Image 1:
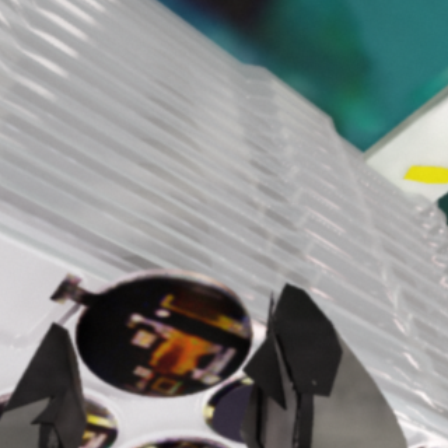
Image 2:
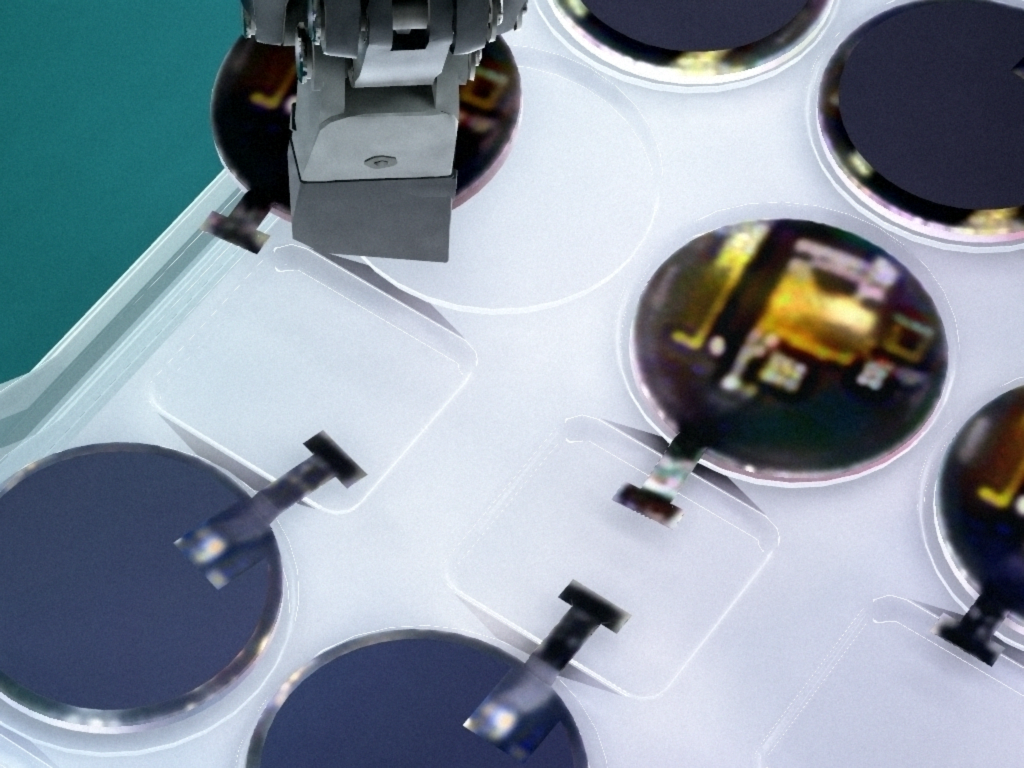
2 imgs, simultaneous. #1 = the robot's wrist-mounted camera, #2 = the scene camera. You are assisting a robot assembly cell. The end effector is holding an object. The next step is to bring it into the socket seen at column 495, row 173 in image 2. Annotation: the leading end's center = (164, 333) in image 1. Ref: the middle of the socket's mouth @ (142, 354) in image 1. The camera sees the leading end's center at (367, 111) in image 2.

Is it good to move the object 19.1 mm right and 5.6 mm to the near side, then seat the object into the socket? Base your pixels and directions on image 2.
Not yet. Swing the object's tail end 5 degrees right, pivoting on its leading end. Then make that move, and push it straight in.
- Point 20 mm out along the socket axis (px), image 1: (139, 420)
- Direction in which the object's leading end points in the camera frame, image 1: [-0.04, -0.55, 0.84]
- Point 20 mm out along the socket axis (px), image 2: (500, 86)
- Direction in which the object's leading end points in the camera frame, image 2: [0.05, 0.56, 0.83]
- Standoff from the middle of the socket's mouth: 6.6 mm
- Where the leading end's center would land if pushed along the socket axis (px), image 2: (366, 139)
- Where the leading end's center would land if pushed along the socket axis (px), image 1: (164, 312)
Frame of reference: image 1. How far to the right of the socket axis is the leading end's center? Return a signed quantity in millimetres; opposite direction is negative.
6.1
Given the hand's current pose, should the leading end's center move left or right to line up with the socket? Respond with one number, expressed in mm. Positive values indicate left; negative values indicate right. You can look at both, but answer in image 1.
6.1
